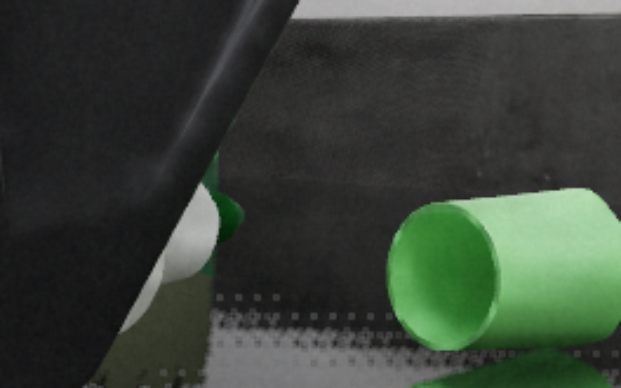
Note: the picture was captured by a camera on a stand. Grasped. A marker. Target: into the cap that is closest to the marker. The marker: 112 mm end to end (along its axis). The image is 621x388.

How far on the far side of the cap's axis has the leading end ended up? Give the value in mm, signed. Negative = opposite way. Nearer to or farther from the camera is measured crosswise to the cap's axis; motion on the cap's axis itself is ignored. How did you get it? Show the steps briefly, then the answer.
Leading end at [237, 215], cap at [441, 277]
Gap along the axis ≈ 30.6 mm
Pushed straight in, it lands at [461, 212]
Its miss has a component of 22.8 px closer to the camera
Scale that way ≈ 7.48 px/mm
Offset = 22.8 / 7.48 = 3.0 mm
Answer: -3.0
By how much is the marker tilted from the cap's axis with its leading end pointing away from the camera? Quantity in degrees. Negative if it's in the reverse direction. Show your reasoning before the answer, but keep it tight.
Leading end at [237, 215]
10 mm back along its center line: [162, 224]
If it were straight, that would be at [143, 216]
The difference has a component of 16.3 px closer to the camera
At about 7.91 px/mm, that's 16.3 / 7.91 = 2.1 mm
Its tail end leans asin(2.1 / 10) = 12° that way, so its leading end points farther from the camera
Answer: 12
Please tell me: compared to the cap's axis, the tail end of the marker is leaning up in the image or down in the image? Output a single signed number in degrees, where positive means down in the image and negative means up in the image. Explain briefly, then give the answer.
Leading end at [237, 215]
10 mm back along its center line: [162, 224]
If it were straight, that would be at [143, 216]
The difference has a component of 8.9 px down in the image
At about 12.57 px/mm, that's 8.9 / 12.57 = 0.7 mm
Its tail end leans asin(0.7 / 10) = 4° that way, so its leading end points up in the image
Answer: 4
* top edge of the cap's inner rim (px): [438, 208]
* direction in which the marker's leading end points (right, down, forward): [0.48, -0.10, 0.87]
